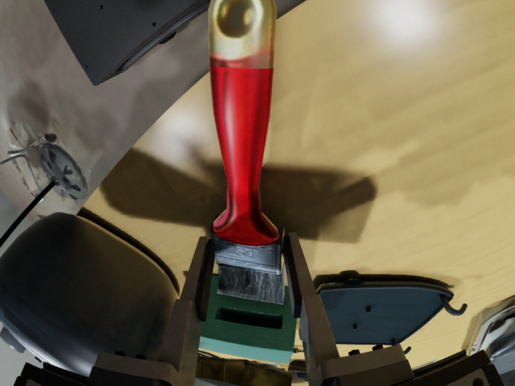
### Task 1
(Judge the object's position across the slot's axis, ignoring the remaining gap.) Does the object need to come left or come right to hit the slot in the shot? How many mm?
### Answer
Left, 3 mm
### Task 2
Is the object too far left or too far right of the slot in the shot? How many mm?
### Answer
Right, 3 mm
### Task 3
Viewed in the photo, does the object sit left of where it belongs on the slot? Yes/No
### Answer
No
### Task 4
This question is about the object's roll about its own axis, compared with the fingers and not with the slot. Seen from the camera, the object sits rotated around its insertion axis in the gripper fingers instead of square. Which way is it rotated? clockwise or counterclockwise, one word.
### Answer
clockwise
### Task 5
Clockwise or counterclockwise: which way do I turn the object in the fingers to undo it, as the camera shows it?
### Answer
counterclockwise
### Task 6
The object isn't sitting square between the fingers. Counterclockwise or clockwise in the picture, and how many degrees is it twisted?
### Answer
Clockwise, 13°
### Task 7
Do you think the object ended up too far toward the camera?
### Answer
No
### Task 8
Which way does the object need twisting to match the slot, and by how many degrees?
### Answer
Counterclockwise, 2°
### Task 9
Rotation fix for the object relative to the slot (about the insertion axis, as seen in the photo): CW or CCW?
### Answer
CCW
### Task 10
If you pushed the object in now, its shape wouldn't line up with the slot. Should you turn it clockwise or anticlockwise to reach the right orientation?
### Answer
Turn it anticlockwise.
